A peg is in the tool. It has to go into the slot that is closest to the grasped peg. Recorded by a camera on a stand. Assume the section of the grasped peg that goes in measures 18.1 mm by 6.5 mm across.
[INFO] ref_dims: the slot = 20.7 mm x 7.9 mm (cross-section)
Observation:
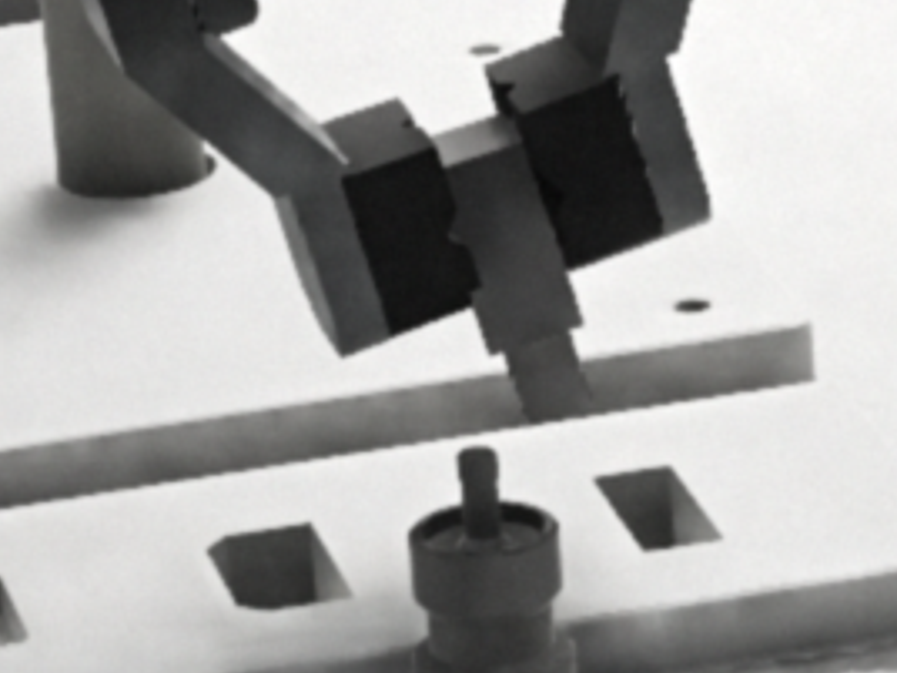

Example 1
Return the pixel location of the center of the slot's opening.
(656, 507)

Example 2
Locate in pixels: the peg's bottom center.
(548, 383)

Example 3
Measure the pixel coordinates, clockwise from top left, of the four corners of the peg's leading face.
(504, 361), (568, 340), (594, 406), (528, 428)

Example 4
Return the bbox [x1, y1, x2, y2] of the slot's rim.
[591, 464, 724, 551]

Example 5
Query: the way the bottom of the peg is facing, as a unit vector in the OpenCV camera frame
[0.29, 0.88, 0.37]

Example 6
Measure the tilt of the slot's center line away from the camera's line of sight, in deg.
68 degrees

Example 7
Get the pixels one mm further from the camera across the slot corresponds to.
3.9

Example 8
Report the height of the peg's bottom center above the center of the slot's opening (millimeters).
14.1 mm

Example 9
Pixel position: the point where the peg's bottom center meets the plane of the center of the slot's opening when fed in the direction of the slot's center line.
(559, 521)

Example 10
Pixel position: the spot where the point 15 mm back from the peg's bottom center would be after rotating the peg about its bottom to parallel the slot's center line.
(537, 235)

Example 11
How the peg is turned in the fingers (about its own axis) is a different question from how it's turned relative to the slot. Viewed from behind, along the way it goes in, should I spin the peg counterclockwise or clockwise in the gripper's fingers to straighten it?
counterclockwise

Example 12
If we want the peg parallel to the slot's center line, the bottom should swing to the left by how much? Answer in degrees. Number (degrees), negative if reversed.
12

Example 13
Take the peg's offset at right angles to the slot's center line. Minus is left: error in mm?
-9.4 mm

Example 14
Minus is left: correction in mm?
9.4 mm

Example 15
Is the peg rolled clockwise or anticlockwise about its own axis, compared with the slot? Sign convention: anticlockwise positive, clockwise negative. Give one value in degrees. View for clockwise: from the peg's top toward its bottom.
-6

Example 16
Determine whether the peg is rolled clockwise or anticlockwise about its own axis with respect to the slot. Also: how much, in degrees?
Clockwise, 6 degrees

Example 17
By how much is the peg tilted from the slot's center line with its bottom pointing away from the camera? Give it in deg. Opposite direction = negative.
1

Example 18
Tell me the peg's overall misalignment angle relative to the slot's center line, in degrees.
12 degrees
